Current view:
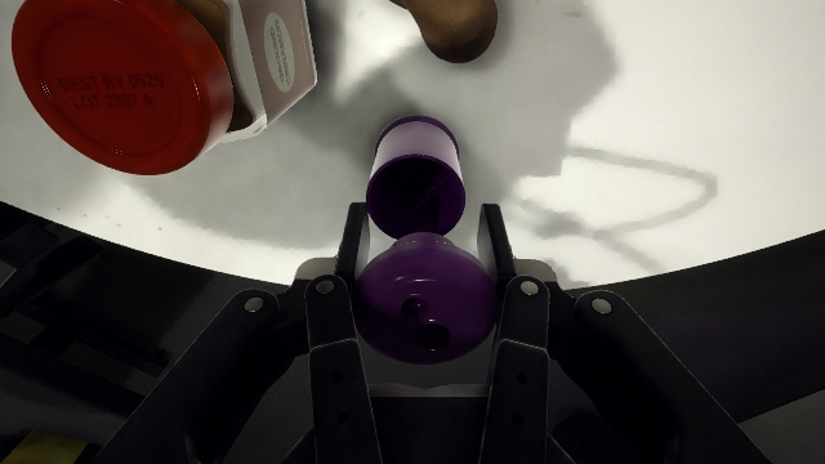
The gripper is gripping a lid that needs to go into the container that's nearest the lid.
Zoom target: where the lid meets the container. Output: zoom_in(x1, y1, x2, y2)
zoom_in(310, 90, 560, 340)
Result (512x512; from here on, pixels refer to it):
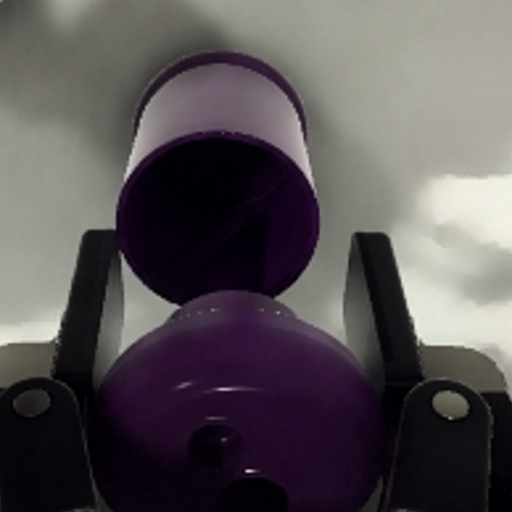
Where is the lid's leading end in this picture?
[233, 359]
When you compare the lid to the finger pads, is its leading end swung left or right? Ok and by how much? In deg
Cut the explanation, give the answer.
0 degrees
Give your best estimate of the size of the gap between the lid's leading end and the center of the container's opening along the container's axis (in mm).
32.7 mm
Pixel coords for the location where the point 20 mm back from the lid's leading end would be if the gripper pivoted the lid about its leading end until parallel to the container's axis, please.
[233, 434]
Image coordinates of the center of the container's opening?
[217, 228]
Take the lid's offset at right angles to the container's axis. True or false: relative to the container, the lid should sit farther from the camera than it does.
False
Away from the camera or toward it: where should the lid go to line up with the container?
Toward it
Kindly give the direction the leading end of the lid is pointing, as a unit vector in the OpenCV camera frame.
[0.00, -0.53, 0.85]
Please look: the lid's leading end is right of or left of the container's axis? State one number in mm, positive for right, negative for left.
3.2
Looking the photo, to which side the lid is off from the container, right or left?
Right
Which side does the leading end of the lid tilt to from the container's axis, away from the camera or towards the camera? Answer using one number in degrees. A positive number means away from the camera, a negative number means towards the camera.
0
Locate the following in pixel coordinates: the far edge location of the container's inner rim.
[217, 308]
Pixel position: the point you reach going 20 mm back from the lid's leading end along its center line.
[236, 435]
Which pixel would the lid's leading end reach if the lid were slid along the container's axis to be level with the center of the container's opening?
[232, 267]
